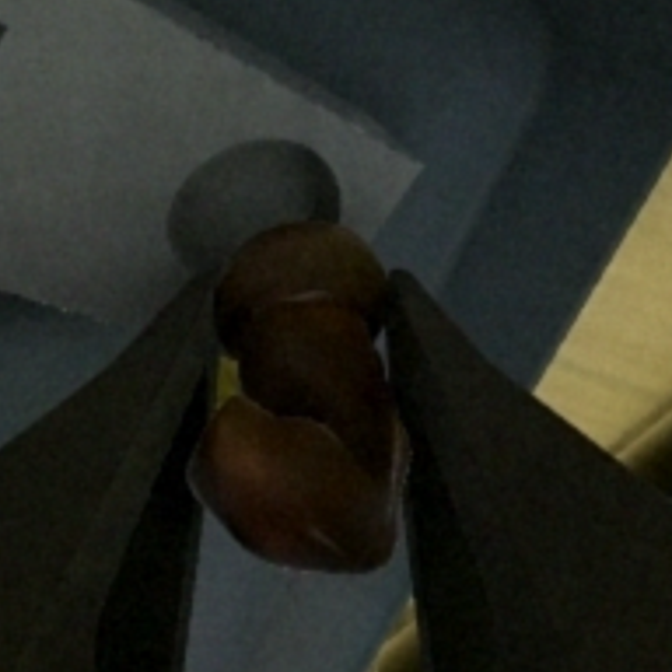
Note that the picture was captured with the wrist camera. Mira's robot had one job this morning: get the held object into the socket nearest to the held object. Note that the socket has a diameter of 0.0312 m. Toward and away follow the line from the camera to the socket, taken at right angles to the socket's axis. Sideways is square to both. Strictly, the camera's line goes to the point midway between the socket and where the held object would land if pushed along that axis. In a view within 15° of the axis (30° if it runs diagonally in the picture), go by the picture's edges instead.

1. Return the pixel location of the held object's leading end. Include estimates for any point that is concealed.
[298, 286]
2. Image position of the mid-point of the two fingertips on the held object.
[303, 298]
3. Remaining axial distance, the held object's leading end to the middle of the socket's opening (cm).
1.05 cm
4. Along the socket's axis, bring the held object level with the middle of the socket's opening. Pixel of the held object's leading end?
[279, 252]
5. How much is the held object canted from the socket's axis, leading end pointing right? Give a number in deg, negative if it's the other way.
13
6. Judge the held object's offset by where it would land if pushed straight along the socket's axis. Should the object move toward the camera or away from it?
toward
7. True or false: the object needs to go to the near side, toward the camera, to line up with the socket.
True
